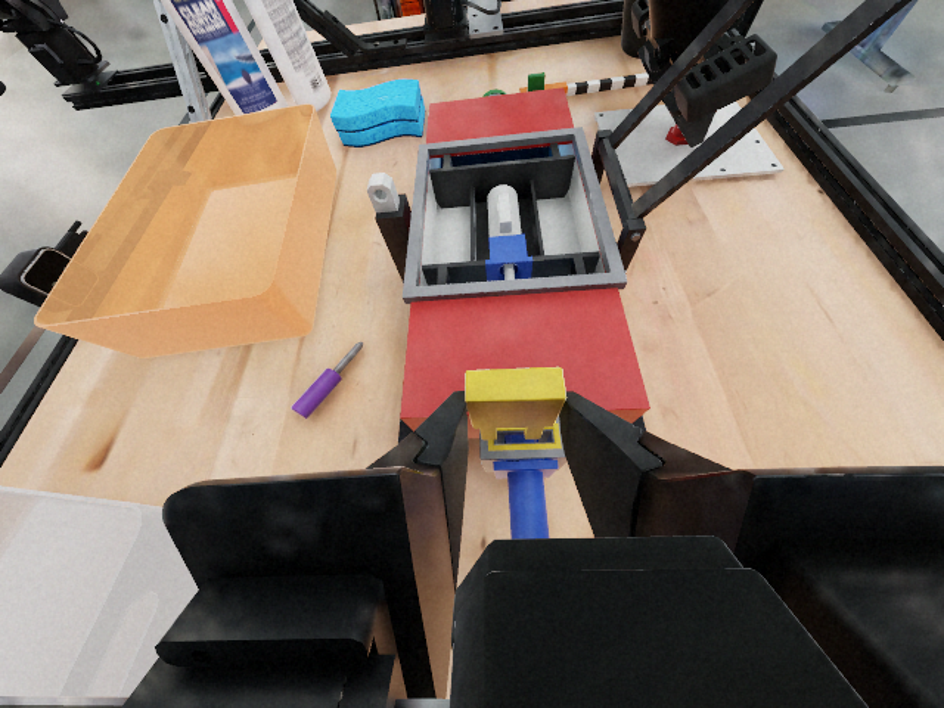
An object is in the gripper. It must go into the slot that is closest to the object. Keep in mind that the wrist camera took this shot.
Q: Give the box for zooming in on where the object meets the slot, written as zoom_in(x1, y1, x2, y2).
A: zoom_in(440, 330, 600, 490)
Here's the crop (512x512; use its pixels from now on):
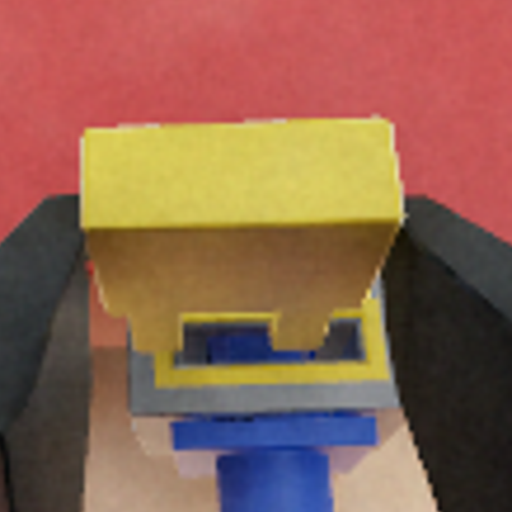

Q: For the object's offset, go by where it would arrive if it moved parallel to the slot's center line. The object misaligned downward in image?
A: Yes

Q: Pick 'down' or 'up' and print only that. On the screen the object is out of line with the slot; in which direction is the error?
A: down

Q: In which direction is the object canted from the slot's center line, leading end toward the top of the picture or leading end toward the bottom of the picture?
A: down

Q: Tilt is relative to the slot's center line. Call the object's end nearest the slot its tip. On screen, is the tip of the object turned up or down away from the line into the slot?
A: down

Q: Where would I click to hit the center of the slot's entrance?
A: (267, 342)

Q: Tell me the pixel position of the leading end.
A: (226, 344)

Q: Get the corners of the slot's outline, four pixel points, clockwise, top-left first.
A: (171, 323), (361, 316), (367, 361), (173, 367)

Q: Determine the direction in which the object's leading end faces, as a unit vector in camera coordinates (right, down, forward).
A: [0.08, 0.49, 0.87]

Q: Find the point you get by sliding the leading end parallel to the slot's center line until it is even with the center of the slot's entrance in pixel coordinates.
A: (225, 351)
